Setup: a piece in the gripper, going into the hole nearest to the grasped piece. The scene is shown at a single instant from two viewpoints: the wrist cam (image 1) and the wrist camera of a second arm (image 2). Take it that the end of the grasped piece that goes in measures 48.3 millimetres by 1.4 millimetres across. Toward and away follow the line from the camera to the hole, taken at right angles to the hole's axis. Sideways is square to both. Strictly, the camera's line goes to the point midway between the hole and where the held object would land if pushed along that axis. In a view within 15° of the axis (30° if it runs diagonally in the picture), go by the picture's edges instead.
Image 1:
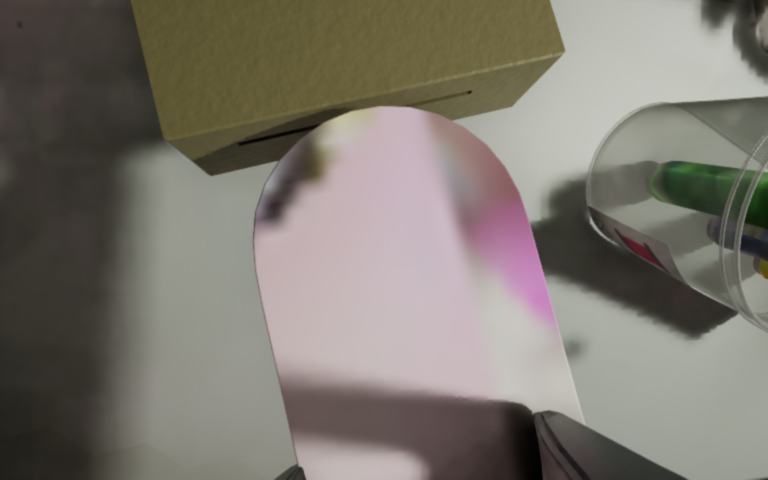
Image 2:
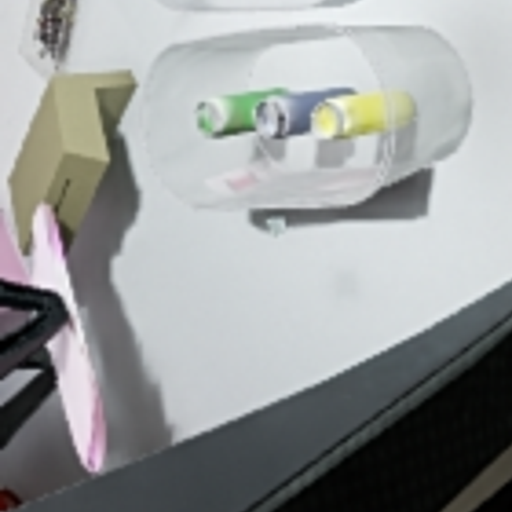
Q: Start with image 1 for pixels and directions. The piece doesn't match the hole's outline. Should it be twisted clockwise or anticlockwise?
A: clockwise
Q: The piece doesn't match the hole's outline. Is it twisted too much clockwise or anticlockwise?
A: anticlockwise
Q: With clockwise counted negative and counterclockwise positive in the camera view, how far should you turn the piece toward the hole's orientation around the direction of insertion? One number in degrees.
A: -5°
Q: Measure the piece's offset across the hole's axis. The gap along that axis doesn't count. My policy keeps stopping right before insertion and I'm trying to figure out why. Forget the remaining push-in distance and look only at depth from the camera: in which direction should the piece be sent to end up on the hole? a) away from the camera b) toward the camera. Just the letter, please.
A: a
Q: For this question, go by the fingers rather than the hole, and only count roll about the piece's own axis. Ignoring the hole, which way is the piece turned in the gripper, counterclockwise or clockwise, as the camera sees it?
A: It's turned clockwise in the gripper.
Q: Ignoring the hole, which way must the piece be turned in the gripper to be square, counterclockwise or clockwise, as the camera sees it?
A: It must be turned counterclockwise in the gripper.
